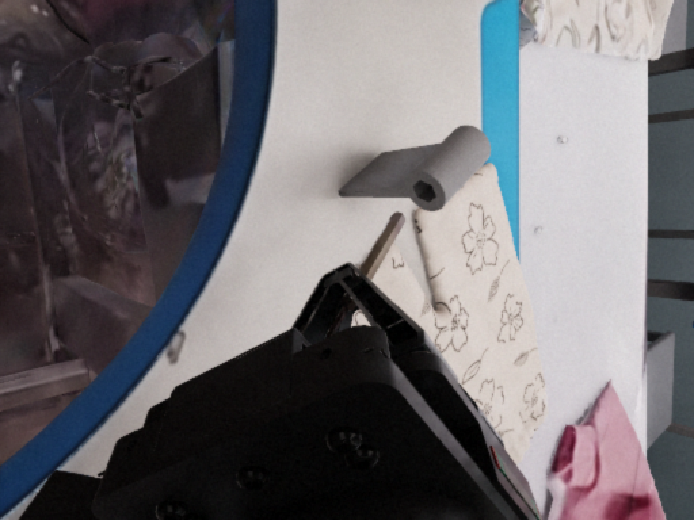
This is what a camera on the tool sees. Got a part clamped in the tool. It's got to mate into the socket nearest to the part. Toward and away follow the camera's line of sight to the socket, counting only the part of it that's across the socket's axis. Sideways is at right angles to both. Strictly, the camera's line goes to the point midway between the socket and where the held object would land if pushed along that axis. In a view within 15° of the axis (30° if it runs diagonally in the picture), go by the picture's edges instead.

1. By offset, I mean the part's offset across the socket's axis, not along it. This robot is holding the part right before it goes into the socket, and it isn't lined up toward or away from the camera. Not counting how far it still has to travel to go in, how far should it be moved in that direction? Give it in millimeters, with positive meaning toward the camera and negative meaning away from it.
-2 mm

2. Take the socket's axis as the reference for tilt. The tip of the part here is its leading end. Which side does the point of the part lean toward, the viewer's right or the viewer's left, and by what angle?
The viewer's left, 11.4°
